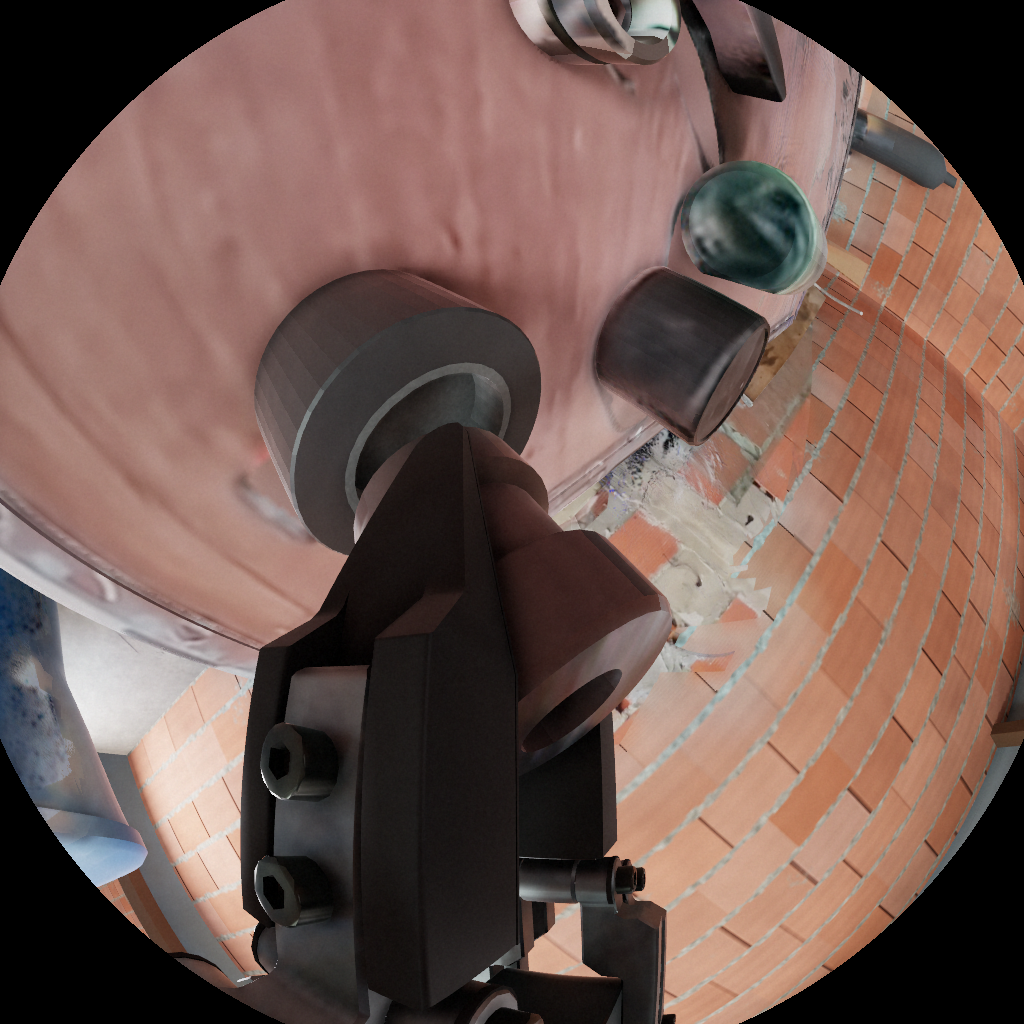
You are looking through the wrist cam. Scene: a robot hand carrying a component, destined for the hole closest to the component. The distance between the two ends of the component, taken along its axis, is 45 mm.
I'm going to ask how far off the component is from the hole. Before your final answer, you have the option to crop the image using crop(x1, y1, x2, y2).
crop(150, 300, 680, 830)
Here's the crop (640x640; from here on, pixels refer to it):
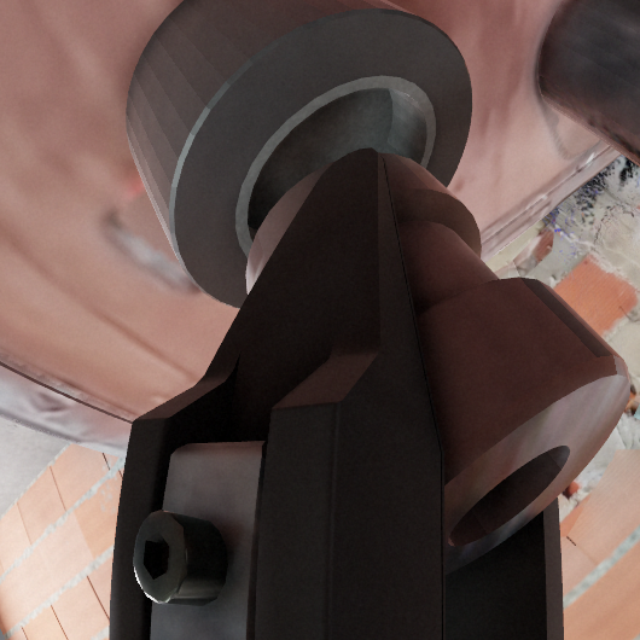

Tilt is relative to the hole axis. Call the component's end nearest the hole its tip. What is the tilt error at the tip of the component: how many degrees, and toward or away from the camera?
17° away from the camera

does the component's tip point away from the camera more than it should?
yes

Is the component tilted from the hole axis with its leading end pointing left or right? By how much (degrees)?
right, 1°

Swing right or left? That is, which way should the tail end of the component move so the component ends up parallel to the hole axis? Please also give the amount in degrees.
right, 1°
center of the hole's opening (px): [344, 183]
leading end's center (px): [348, 251]
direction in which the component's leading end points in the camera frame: [-0.54, -0.51, 0.67]
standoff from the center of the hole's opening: 11 mm
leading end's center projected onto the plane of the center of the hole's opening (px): [313, 212]
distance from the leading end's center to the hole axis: 7 mm
